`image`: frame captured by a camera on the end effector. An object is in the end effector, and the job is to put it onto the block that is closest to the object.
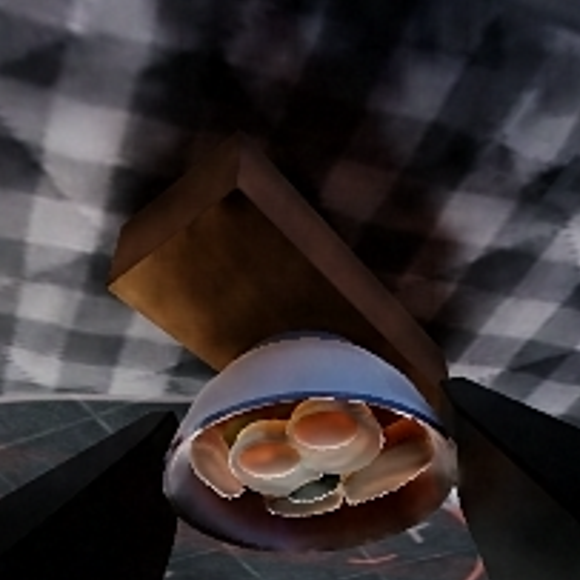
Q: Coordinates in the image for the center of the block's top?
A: [301, 356]
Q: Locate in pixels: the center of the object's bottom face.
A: [302, 373]
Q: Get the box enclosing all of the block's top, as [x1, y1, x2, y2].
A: [91, 187, 470, 468]
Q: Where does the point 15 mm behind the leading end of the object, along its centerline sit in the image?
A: [308, 453]
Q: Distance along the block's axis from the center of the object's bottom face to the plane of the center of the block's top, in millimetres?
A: 1.2 mm
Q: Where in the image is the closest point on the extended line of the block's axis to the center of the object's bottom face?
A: [302, 362]
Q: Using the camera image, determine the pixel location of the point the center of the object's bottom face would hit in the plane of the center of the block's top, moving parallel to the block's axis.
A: [302, 368]
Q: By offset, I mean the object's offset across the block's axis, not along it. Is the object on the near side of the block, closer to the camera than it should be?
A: No
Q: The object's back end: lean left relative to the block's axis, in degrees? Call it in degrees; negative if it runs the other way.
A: -1
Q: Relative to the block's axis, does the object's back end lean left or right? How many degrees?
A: Right, 1°
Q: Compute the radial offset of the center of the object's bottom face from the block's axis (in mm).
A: 2.9 mm
